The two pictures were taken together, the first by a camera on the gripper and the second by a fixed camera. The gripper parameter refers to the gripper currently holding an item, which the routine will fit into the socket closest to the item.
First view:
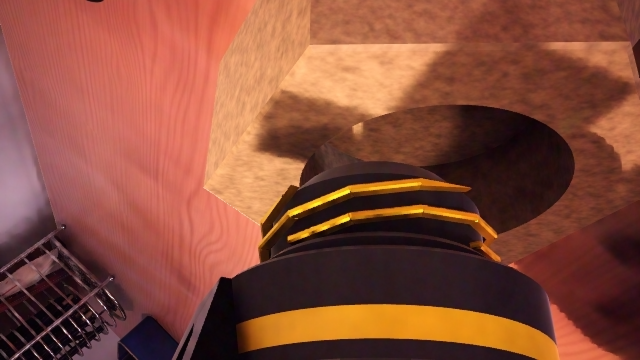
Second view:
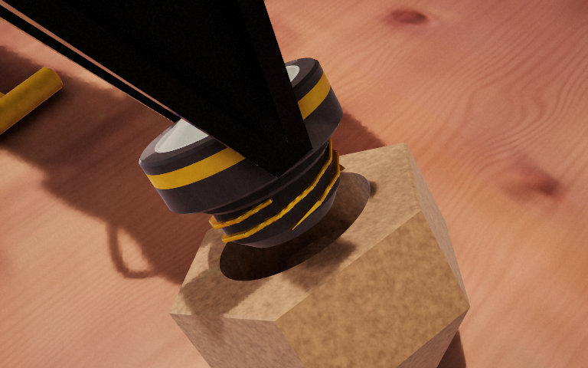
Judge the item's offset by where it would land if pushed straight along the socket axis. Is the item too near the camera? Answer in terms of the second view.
Yes
